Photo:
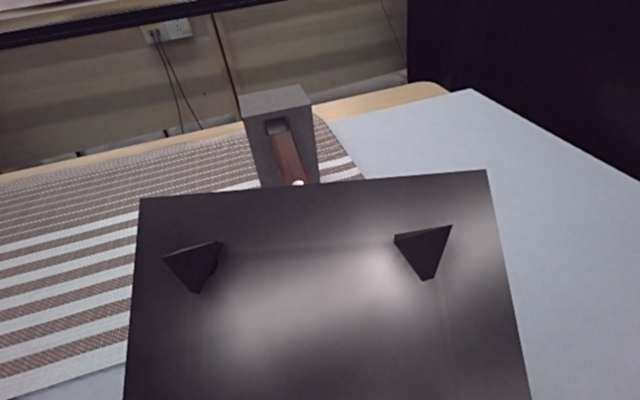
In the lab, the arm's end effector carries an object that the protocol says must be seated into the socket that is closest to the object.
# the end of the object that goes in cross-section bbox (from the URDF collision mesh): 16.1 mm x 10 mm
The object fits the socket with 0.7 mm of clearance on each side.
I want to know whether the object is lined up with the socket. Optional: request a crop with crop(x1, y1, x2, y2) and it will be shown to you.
crop(230, 100, 330, 200)
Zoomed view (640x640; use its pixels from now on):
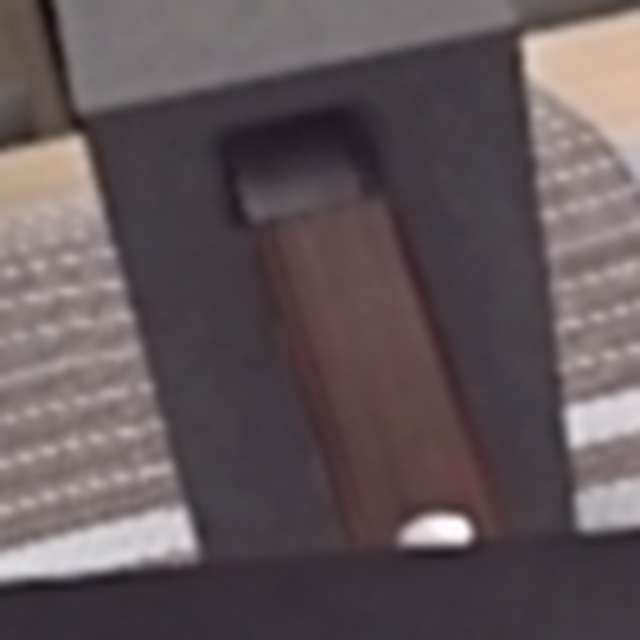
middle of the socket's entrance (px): (301, 164)
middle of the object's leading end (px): (330, 245)
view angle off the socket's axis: 26°
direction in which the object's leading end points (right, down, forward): [-0.25, -0.62, 0.74]
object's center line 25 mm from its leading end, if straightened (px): (371, 362)
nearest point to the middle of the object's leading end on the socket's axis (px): (318, 212)
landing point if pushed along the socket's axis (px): (312, 197)
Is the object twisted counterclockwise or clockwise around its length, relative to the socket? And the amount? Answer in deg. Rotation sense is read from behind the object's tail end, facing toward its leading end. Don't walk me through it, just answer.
1° counterclockwise
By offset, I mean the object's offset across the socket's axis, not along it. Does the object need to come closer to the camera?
Yes.
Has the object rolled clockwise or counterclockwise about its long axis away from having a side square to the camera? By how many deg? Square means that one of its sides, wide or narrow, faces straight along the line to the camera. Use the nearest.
6° clockwise
